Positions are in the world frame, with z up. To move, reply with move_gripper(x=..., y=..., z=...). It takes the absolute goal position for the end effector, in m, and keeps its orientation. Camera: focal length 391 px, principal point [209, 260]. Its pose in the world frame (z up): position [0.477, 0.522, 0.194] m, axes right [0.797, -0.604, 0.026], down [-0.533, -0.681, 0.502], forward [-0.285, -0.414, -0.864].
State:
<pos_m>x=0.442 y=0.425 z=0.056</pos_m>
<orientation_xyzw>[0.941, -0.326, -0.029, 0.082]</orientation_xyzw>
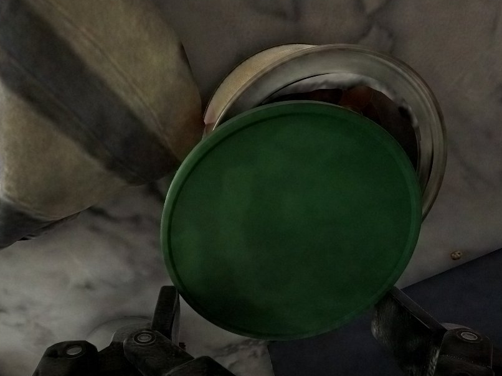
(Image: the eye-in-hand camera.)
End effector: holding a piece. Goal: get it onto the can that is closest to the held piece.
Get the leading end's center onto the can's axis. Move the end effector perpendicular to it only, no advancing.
move_gripper(x=0.462, y=0.433, z=0.056)
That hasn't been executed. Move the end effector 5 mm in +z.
move_gripper(x=0.442, y=0.425, z=0.061)
